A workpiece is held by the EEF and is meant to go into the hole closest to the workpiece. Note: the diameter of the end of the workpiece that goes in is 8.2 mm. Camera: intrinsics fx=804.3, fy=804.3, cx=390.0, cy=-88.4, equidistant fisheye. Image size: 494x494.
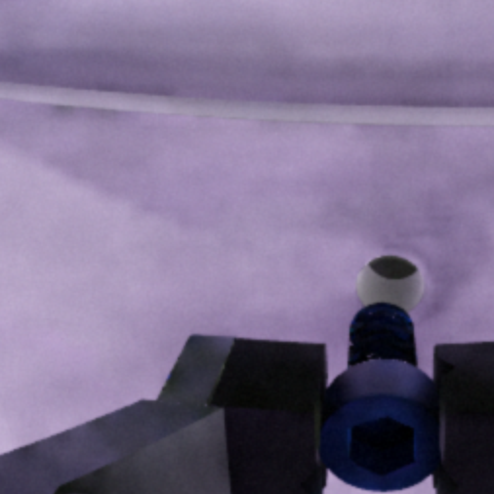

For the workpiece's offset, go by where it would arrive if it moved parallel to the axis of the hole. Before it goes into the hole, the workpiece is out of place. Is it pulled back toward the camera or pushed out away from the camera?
Pushed out

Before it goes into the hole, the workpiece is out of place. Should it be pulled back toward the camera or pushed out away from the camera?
Pulled back

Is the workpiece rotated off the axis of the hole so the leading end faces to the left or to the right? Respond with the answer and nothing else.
left
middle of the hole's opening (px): (390, 286)
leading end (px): (381, 328)
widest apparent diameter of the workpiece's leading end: 64 px
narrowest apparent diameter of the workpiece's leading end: 54 px
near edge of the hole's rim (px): (394, 256)
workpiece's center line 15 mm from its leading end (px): (381, 386)
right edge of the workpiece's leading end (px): (413, 331)
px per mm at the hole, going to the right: 7.4
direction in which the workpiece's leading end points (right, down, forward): [0.00, 0.05, 1.00]

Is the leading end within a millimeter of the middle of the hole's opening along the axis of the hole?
no
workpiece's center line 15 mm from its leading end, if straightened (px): (373, 383)
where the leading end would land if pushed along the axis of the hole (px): (384, 309)
